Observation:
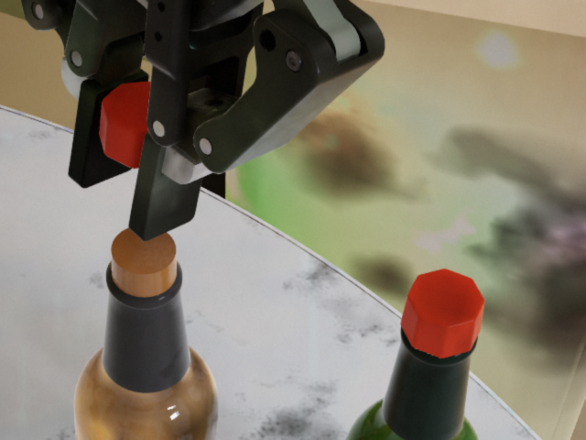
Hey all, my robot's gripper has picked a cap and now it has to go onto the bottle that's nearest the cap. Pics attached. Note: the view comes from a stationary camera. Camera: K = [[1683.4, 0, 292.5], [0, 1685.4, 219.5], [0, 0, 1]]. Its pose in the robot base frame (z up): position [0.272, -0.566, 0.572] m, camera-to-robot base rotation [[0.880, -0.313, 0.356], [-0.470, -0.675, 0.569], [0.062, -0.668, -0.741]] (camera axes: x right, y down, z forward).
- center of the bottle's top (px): (143, 249)
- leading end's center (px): (140, 141)
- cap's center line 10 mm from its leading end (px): (141, 115)
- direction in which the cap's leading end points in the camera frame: [-0.11, 0.71, 0.70]
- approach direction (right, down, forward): [-0.06, 0.67, 0.74]
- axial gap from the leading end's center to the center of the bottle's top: 35.8 mm
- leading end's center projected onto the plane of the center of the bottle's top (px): (141, 221)
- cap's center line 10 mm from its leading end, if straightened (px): (140, 116)
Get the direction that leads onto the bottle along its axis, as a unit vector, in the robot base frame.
[0.00, 0.00, -1.00]
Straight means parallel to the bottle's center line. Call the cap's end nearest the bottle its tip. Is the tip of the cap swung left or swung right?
It's swung left.
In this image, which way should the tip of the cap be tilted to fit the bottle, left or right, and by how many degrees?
Right, 3 degrees
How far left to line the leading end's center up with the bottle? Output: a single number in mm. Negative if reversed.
-0.8
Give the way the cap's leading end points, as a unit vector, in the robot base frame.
[-0.07, -0.03, -1.00]
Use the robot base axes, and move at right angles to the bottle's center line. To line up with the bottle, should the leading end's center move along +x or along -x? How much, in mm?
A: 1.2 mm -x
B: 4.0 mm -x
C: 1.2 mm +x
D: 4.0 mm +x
B
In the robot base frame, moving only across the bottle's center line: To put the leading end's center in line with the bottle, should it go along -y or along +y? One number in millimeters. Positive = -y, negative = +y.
+10.7
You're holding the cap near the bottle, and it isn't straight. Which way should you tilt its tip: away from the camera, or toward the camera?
away
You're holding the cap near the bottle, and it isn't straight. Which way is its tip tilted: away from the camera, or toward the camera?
toward
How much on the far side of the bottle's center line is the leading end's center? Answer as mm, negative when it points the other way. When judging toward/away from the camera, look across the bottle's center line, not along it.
+11.4
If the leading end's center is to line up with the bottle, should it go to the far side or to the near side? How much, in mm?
near side, 11.4 mm
